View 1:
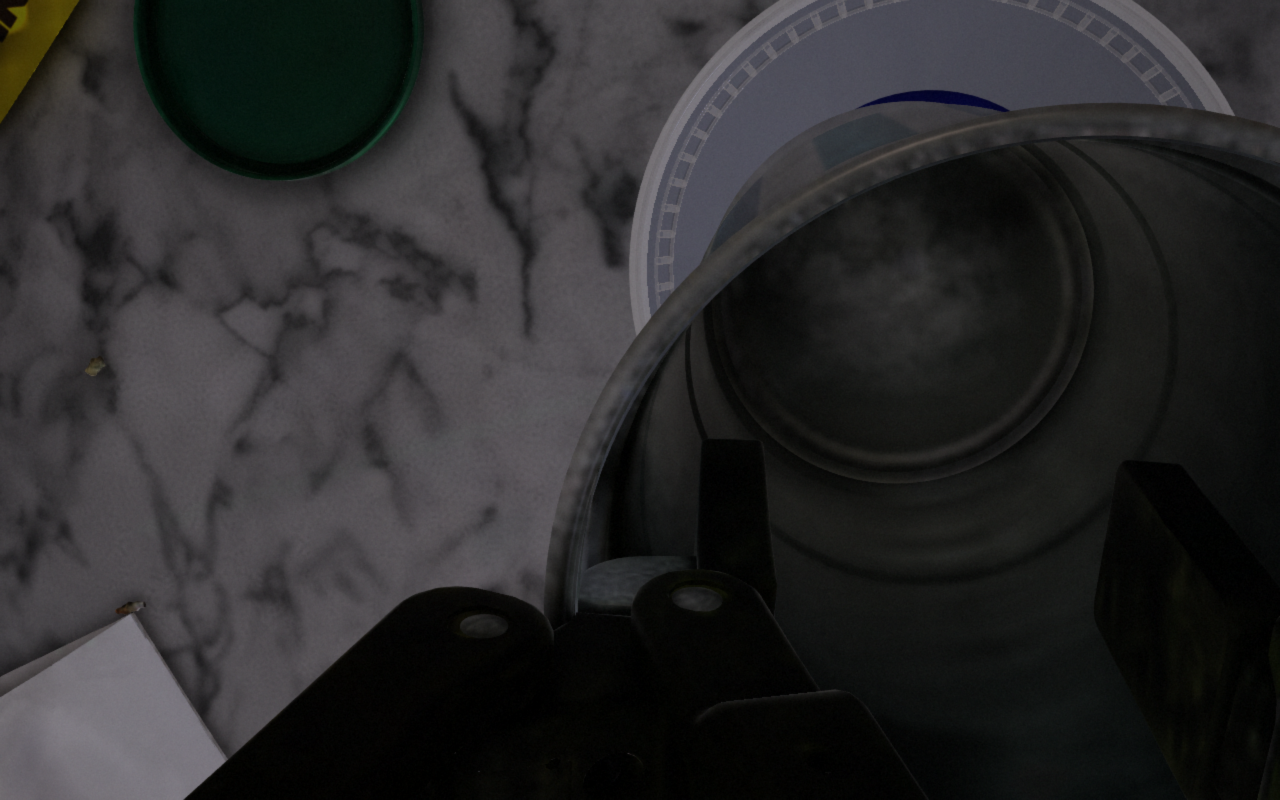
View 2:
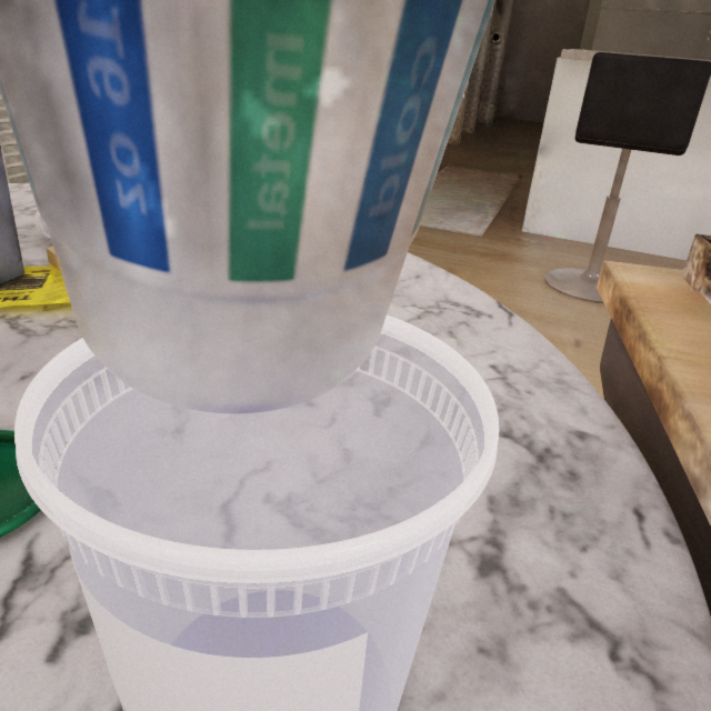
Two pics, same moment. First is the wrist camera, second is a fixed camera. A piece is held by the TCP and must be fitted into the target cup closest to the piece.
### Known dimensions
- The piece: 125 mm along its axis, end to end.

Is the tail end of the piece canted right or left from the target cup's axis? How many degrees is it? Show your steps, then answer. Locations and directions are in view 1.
Leading end at (900, 299)
50 mm back along its center line: (946, 393)
If it were straight, that would be at (902, 321)
The difference has a component of 46.4 px right
At about 7.38 px/mm, that's 46.4 / 7.38 = 6.3 mm
Its tail end leans asin(6.3 / 50) = 7° that way, so its leading end points left
So: Right, 7 degrees
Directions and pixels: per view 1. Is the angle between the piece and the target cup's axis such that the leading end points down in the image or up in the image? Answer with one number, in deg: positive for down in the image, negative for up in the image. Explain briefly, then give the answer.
Leading end at (900, 299)
50 mm back along its center line: (946, 393)
If it were straight, that would be at (902, 321)
The difference has a component of 73.2 px down in the image
At about 7.21 px/mm, that's 73.2 / 7.21 = 10.2 mm
Its tail end leans asin(10.2 / 50) = 12° that way, so its leading end points up in the image
So: -12
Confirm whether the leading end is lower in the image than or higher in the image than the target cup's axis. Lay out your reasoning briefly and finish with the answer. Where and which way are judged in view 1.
Leading end at (900, 299), target cup at (938, 270)
Gap along the axis ≈ 20.5 mm
Pushed straight in, it lands at (899, 292)
Its miss has a component of 21.9 px down in the image
Scale that way ≈ 5.43 px/mm
Offset = 21.9 / 5.43 = 4.0 mm
So: Lower
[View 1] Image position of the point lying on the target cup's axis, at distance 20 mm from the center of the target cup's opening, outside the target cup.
(942, 275)
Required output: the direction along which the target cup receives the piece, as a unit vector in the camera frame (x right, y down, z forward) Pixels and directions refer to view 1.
[0.17, -0.13, 0.98]
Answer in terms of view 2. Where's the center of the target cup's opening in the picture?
(270, 385)
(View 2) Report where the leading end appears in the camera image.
(237, 314)
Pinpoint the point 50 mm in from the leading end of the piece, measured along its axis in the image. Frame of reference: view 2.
(240, 98)
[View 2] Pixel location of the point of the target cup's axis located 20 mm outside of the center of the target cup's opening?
(271, 314)
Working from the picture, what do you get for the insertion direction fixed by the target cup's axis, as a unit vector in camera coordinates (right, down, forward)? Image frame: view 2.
[-0.07, 0.88, 0.48]
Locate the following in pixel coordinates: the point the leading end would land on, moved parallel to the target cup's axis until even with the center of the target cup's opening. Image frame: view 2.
(239, 388)
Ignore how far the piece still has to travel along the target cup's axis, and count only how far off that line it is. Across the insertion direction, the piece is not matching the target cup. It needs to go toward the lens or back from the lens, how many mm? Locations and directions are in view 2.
Back from the lens, 1.1 mm.
